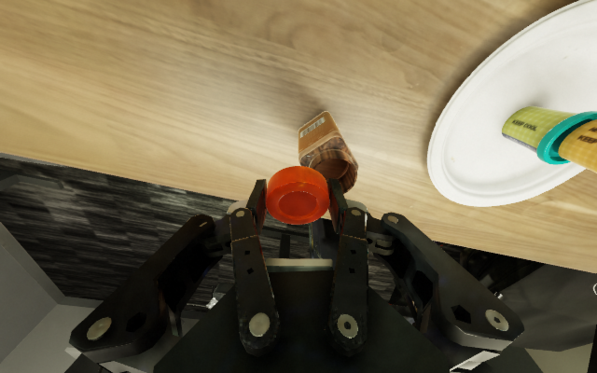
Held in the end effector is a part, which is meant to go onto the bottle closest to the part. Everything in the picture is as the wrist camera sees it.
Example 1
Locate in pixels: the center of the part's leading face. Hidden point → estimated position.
(297, 189)

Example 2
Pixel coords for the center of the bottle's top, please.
(333, 178)

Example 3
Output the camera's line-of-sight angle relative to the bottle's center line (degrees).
34

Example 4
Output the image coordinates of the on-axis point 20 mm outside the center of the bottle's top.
(337, 193)

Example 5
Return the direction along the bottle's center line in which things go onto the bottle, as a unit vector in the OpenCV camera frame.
[0.00, -0.57, 0.82]

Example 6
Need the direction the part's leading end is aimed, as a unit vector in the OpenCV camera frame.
[-0.03, -0.68, 0.73]

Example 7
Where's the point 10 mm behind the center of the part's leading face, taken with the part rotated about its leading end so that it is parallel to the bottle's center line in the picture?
(297, 198)

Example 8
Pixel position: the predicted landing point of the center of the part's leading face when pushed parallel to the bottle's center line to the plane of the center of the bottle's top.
(297, 182)

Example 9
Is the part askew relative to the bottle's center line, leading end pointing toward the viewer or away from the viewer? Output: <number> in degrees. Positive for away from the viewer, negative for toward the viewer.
-8

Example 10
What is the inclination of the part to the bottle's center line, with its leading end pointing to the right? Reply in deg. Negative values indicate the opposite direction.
0

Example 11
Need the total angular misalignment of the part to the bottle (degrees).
8
